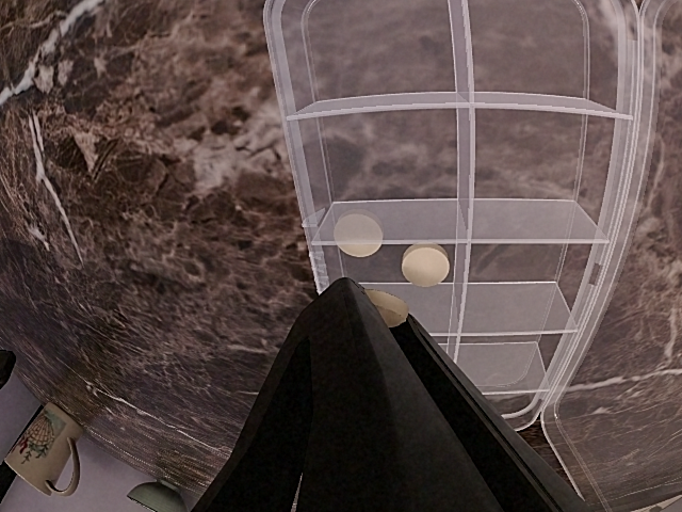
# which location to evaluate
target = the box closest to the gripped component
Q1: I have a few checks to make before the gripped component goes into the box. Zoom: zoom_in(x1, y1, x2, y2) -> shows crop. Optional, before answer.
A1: zoom_in(210, 120, 500, 410)
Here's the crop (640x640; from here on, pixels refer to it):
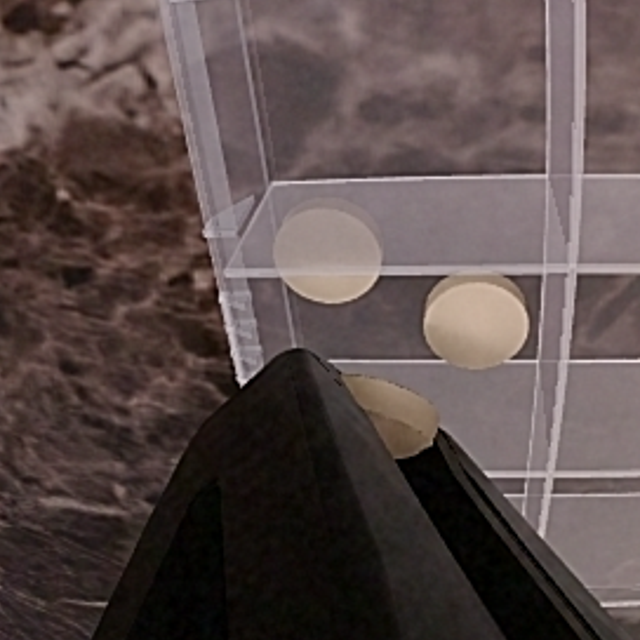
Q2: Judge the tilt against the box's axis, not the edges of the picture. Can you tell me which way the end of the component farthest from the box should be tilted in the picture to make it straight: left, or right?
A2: Right
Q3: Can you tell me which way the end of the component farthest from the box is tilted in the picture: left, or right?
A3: Left
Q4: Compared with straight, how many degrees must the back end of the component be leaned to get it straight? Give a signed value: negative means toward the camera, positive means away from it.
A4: -27°
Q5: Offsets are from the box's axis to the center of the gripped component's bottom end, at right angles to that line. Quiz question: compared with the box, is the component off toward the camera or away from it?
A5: Toward it
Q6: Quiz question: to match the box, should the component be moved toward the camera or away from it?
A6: Away from it
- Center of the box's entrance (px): [400, 384]
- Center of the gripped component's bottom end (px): [377, 389]
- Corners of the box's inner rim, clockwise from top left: [226, 278], [567, 274], [546, 473], [267, 466]
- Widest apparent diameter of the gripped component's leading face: 133 px
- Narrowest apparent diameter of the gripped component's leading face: 51 px
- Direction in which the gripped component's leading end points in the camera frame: [0.28, -0.85, 0.45]
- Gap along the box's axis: 0.0044 m
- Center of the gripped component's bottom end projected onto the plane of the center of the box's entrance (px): [381, 359]
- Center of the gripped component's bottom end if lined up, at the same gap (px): [396, 415]
